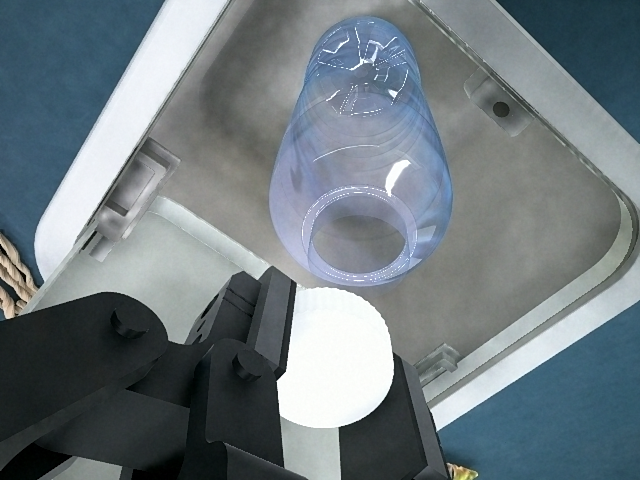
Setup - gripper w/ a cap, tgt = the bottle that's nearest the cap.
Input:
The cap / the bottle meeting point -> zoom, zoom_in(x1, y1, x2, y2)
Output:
zoom_in(120, 90, 500, 470)
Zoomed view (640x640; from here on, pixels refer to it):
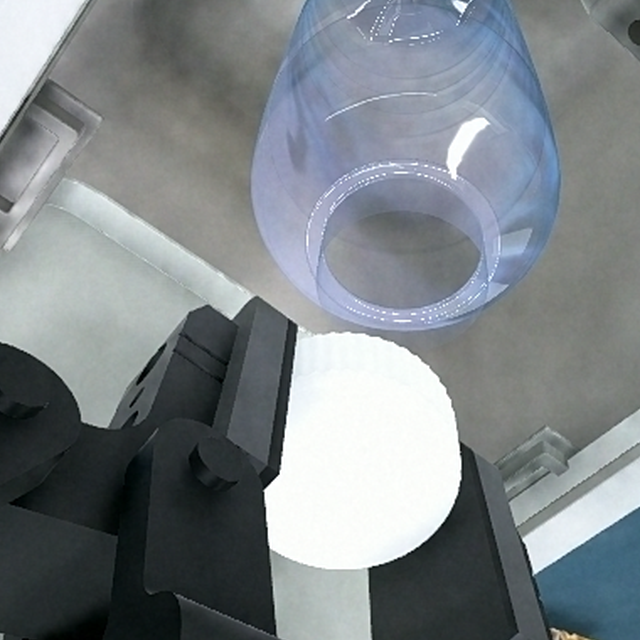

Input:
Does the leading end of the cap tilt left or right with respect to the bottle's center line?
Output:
left

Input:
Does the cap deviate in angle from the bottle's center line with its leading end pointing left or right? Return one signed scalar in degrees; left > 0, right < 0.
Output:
3

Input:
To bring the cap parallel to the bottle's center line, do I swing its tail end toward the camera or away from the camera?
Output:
away

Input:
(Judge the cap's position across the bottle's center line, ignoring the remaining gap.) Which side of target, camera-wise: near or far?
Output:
Far.

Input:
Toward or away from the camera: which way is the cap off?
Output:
Away from the camera
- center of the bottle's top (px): (402, 249)
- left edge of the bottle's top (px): (303, 243)
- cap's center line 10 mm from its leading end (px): (342, 474)
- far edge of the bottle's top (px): (396, 328)
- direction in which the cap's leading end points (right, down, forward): [0.01, -0.38, 0.93]
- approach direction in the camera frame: [0.07, -0.54, 0.84]
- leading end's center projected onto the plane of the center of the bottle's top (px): (353, 318)
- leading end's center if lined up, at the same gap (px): (400, 356)
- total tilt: 11°
